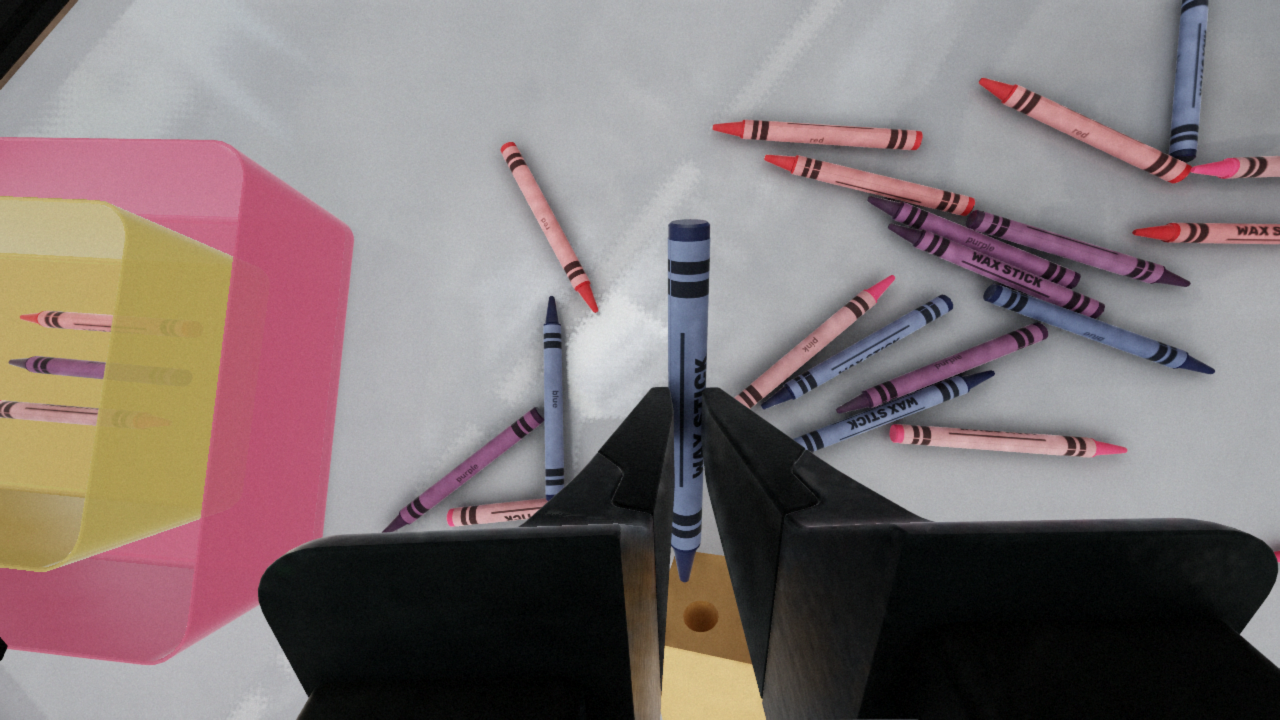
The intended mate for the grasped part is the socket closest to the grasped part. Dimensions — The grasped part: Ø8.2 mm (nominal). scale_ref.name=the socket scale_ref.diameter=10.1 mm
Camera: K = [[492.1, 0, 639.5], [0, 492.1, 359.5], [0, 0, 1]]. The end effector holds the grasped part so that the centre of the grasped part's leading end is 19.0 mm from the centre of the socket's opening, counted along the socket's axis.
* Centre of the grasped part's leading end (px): (684, 579)
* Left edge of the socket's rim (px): (683, 618)
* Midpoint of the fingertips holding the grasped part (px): (686, 411)
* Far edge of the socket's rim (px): (698, 600)
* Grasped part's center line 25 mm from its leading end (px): (685, 505)
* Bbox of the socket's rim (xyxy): [683, 600, 718, 632]
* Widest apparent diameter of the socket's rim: 35 px
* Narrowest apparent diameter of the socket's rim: 31 px
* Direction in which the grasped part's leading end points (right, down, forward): [0.03, 0.91, 0.40]
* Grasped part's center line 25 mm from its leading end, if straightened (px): (672, 507)
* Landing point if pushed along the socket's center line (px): (692, 627)
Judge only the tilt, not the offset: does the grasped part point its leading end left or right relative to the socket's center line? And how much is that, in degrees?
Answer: 7° left
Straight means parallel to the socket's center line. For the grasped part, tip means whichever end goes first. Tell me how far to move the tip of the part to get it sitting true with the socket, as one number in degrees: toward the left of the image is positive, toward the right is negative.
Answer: -7°
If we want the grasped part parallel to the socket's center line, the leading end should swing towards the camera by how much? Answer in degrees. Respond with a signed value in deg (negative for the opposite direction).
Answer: 0
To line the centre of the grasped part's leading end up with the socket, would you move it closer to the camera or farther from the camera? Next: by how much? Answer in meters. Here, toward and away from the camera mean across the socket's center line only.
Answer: 0.0033 m farther
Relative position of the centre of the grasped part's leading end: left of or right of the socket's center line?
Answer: Left
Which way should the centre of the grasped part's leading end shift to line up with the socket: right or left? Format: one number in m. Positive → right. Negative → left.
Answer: 0.0029
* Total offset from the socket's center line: 0.0044 m
